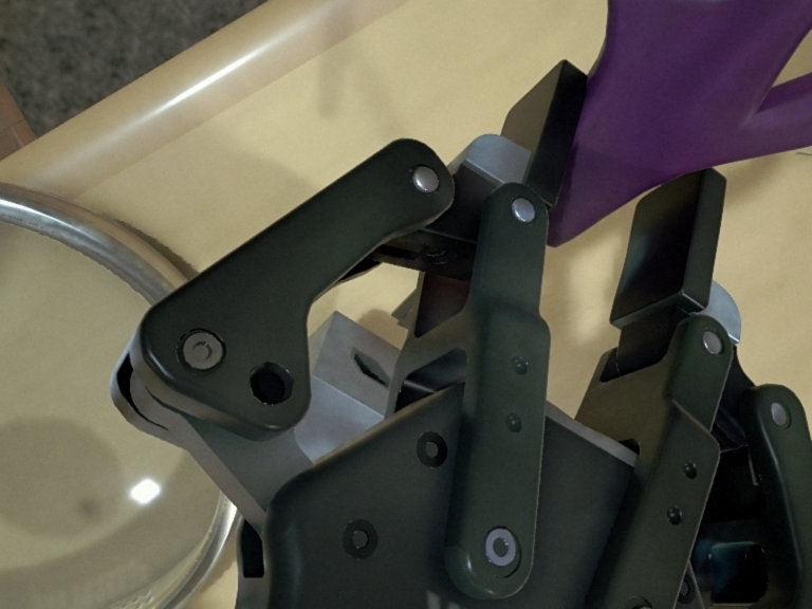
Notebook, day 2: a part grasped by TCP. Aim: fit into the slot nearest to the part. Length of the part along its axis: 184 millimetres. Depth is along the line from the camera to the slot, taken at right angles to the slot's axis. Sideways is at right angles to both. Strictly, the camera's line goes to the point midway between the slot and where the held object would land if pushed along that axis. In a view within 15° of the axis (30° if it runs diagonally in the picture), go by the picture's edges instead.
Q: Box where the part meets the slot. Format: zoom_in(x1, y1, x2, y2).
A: zoom_in(290, 290, 420, 420)
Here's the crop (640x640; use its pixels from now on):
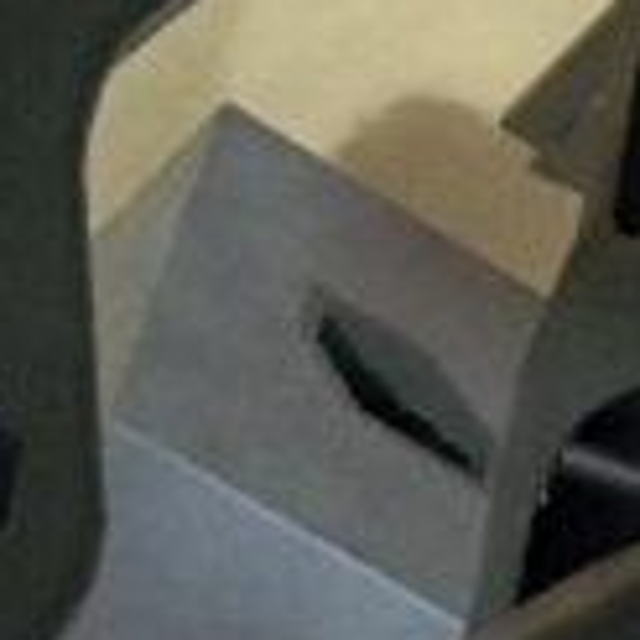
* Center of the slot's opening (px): (405,391)
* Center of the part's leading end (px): (552,165)
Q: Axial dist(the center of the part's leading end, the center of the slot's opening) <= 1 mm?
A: No
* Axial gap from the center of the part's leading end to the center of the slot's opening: 21.7 mm
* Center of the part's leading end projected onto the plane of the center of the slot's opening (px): (375,323)
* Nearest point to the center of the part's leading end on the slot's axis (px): (585,235)
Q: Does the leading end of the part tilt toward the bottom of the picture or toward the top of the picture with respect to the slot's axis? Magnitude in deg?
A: 0°
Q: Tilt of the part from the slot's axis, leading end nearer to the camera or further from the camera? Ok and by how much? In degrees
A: Further, 9°
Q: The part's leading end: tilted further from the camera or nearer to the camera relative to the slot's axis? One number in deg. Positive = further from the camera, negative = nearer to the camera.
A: +9
